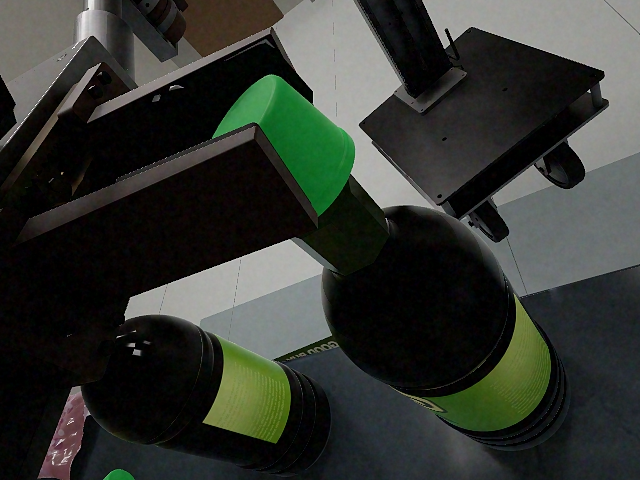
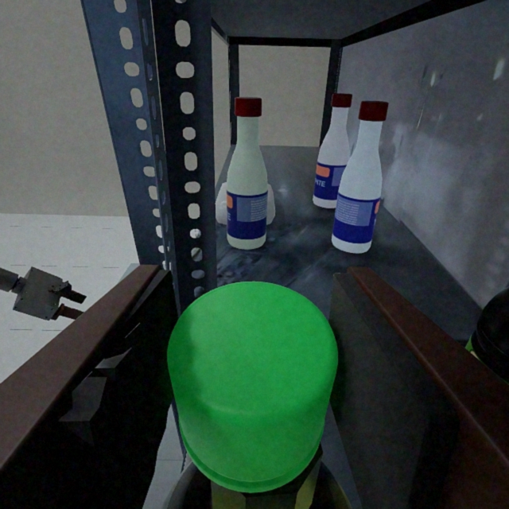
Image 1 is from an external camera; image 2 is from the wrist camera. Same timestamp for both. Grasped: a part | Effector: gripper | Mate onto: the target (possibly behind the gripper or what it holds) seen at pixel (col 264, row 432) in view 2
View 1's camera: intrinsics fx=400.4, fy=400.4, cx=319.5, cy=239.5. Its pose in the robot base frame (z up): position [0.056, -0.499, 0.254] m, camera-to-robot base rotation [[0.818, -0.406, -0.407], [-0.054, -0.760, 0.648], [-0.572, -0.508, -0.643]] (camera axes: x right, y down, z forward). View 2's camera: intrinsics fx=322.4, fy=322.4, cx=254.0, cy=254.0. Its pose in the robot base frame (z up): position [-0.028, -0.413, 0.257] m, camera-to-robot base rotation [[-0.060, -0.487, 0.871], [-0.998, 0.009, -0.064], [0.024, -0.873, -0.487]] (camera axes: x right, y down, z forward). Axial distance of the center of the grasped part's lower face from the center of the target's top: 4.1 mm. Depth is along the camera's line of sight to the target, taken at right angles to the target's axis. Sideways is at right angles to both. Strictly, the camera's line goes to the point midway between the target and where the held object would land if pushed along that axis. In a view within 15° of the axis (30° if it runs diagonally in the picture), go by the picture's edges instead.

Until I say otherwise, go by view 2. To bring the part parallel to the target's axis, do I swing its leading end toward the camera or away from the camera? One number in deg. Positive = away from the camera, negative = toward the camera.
-9
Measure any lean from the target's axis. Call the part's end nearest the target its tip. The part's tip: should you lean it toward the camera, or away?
toward
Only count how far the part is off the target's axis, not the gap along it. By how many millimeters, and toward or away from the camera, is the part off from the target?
3 mm away from the camera.
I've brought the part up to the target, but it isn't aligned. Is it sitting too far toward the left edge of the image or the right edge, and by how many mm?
The left edge, 3 mm
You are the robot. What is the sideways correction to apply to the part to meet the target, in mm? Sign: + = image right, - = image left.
+3 mm
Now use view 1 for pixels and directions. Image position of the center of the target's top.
x=313, y=200
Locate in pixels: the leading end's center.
x=312, y=180
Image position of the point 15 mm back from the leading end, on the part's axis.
x=270, y=147
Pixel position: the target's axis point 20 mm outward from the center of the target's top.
x=265, y=152
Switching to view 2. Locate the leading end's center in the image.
x=251, y=409
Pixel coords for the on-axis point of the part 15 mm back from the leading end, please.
x=252, y=369
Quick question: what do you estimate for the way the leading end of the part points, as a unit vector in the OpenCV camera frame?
[-0.01, 0.79, 0.62]
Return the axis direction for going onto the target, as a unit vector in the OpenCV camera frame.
[-0.02, 0.87, 0.49]
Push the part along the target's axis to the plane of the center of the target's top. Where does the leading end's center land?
x=251, y=420
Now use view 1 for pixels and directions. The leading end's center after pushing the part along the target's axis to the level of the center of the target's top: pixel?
x=321, y=189
